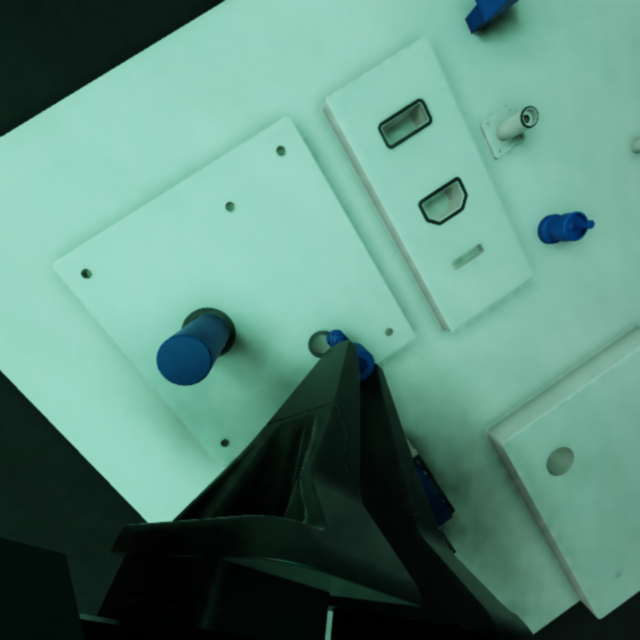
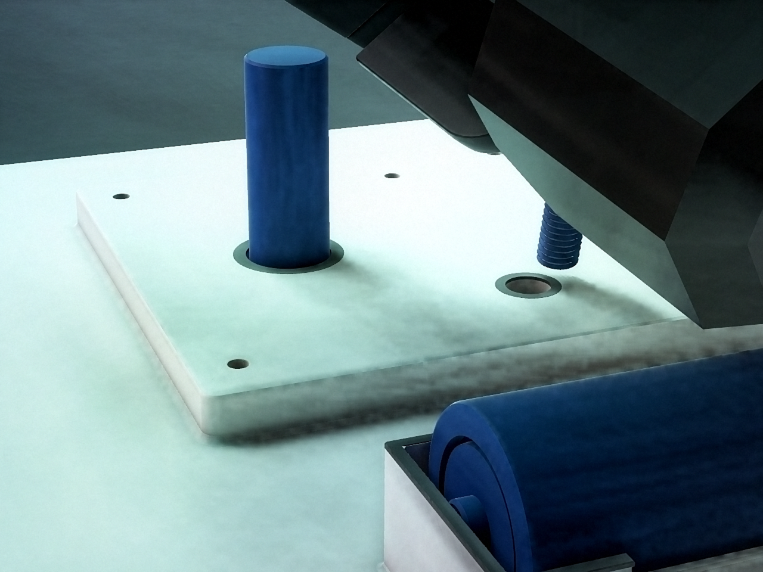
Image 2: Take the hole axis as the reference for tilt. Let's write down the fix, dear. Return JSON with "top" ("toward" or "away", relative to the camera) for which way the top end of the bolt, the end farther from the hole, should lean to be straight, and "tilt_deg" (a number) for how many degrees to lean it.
{"top": "away", "tilt_deg": 9.7}
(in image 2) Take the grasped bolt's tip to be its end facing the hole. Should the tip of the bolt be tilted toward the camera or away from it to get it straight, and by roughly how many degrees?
Toward the camera, 9.7°
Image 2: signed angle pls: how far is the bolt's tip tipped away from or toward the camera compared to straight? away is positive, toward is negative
+9.7°
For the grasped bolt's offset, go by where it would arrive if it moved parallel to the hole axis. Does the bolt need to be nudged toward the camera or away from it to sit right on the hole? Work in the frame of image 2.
Toward it
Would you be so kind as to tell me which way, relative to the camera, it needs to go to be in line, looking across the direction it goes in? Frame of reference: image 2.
Toward the camera
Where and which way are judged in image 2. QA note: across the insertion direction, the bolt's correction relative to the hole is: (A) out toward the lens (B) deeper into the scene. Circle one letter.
A
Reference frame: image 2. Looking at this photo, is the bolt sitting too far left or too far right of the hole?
It's sitting too far right.
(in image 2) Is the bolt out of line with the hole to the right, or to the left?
right
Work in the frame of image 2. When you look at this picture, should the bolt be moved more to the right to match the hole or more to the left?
left
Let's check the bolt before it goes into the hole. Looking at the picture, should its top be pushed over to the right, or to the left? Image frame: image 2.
Left
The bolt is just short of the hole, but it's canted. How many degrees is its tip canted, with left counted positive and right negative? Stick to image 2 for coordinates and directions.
+5.6°
